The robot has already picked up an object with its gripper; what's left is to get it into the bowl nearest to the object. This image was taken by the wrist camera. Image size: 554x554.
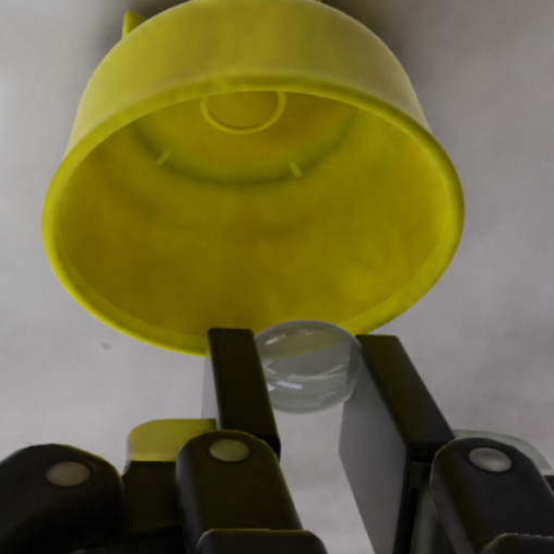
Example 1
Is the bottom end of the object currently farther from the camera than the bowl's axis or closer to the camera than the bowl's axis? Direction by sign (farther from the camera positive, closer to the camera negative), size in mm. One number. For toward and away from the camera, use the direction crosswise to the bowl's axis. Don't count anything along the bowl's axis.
21.9
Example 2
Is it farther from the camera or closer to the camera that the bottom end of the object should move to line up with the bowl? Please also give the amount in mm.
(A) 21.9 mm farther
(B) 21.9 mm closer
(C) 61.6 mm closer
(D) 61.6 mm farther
B
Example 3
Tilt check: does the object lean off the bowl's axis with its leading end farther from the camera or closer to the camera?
farther
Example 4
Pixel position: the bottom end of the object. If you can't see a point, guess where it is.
[300, 351]
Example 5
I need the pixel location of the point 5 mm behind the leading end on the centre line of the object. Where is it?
[303, 377]
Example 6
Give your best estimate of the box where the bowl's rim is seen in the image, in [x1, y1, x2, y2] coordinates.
[54, 95, 451, 354]
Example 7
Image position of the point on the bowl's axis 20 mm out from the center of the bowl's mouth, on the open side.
[256, 358]
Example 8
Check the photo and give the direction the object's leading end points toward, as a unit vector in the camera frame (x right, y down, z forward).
[0.01, -0.73, 0.68]
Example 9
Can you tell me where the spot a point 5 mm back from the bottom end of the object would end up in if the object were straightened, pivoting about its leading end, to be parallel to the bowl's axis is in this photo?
[302, 378]
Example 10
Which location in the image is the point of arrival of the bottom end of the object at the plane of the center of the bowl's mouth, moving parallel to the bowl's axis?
[298, 330]
